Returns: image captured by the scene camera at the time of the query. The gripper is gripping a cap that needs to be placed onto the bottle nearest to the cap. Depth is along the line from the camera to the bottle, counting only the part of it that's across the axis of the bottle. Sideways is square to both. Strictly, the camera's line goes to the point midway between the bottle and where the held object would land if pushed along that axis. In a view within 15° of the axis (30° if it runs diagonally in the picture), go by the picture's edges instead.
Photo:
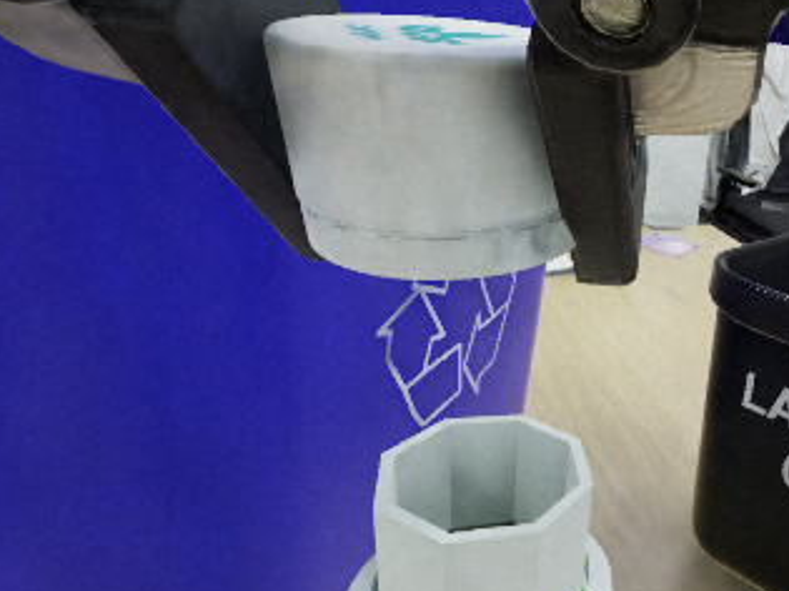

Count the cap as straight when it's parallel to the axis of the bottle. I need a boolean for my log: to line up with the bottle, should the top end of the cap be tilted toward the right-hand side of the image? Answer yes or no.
yes
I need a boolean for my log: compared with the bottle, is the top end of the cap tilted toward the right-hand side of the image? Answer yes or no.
no
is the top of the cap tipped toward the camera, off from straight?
yes
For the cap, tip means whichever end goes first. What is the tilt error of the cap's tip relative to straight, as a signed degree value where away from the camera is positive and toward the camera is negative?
+4°
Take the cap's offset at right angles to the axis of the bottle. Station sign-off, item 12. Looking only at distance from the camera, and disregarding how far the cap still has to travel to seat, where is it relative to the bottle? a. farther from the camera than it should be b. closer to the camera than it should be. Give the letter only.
a
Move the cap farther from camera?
No
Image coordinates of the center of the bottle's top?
[488, 469]
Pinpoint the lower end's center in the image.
[459, 226]
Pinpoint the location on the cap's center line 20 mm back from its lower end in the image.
[437, 41]
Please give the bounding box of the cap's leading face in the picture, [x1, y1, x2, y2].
[309, 185, 588, 282]
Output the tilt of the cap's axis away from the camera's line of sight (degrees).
68 deg
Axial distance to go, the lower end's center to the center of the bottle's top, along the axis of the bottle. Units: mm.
25.4 mm
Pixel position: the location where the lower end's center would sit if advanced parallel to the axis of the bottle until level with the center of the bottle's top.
[458, 410]
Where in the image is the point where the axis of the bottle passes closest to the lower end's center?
[493, 267]
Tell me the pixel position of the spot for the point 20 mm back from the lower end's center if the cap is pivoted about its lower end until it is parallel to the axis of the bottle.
[459, 42]
